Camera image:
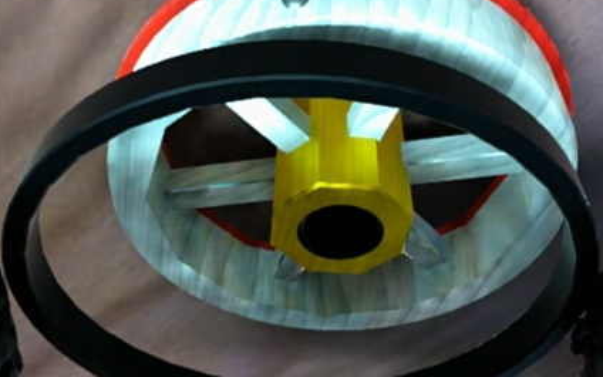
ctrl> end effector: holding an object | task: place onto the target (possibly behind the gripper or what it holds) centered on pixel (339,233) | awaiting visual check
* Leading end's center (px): [301, 265]
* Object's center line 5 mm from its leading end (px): [300, 297]
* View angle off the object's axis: 54 deg
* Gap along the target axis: 5.2 mm
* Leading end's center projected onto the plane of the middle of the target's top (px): [301, 234]
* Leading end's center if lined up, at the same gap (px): [340, 264]
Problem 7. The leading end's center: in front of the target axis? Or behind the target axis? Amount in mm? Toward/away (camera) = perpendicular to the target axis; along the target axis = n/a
0.1 mm behind
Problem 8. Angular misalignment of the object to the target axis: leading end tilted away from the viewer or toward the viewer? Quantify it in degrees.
0 deg
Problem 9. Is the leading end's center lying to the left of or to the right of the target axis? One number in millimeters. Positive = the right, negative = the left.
-5.1
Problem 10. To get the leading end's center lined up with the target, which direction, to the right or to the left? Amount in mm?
5.1 mm right
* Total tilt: 0 deg
